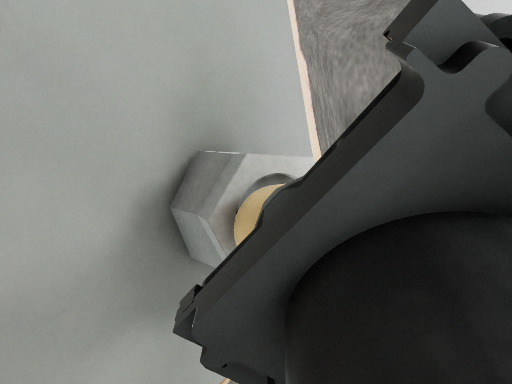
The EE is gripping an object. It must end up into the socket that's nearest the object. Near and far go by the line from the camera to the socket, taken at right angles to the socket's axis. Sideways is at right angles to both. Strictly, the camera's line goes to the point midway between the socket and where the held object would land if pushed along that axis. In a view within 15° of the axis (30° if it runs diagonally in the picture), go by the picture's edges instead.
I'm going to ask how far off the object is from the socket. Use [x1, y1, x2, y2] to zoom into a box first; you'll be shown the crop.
[160, 130, 350, 320]
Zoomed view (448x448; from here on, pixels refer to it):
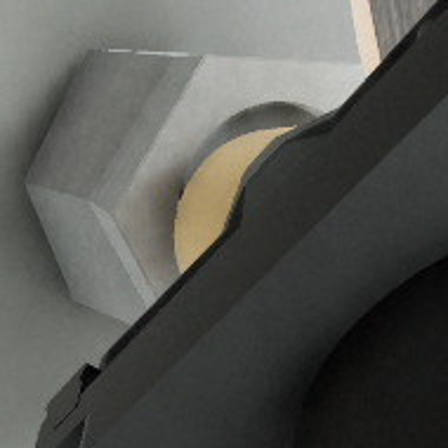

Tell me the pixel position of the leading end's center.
(266, 228)

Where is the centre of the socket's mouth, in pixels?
(279, 210)

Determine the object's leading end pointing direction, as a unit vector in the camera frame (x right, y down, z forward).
[-0.38, -0.10, 0.92]

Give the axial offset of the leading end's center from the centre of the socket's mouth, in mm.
5.8

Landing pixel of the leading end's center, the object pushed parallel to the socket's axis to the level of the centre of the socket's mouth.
(258, 225)

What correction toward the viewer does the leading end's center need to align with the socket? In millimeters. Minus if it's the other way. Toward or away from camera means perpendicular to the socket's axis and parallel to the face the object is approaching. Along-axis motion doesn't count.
-5.0

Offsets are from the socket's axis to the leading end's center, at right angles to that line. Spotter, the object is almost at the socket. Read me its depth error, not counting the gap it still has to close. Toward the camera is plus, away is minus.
+5.0 mm

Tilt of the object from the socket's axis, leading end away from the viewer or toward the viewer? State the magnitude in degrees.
0°

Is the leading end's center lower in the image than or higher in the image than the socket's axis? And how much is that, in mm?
6.3 mm lower

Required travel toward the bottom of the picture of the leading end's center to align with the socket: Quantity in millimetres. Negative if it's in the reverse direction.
-6.3

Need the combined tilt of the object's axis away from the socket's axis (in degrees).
1
